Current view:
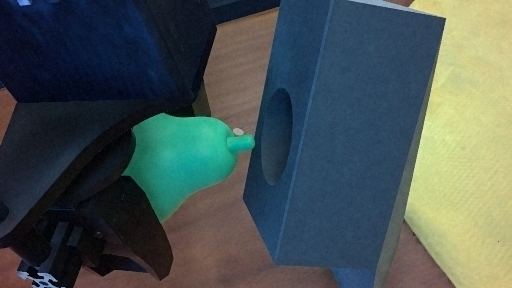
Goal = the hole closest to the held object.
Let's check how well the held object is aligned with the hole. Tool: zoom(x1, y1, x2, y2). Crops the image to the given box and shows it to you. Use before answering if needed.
zoom(90, 18, 360, 288)
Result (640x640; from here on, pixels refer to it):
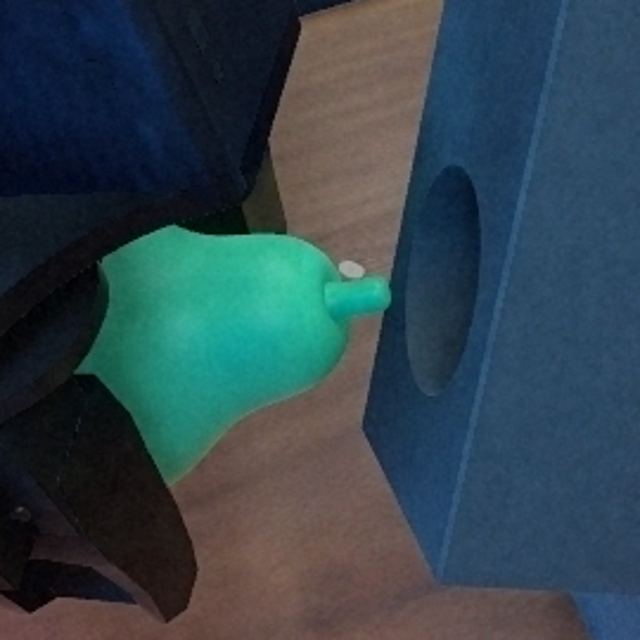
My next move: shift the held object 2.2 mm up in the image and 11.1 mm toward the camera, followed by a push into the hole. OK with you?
Not yet. Tilt the held object's rear end 17° up in the image and 33° toward the camera, pivoting on its leading end. Then make that move, and slide it straight in.
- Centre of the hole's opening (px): (440, 279)
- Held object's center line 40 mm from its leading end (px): (103, 350)
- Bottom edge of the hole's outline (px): (427, 395)
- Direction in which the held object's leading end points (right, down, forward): [0.94, -0.19, -0.28]
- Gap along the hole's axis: 3.2 mm
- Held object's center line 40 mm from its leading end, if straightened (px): (58, 256)
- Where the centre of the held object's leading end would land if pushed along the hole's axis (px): (411, 294)
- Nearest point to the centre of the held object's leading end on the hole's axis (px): (414, 276)
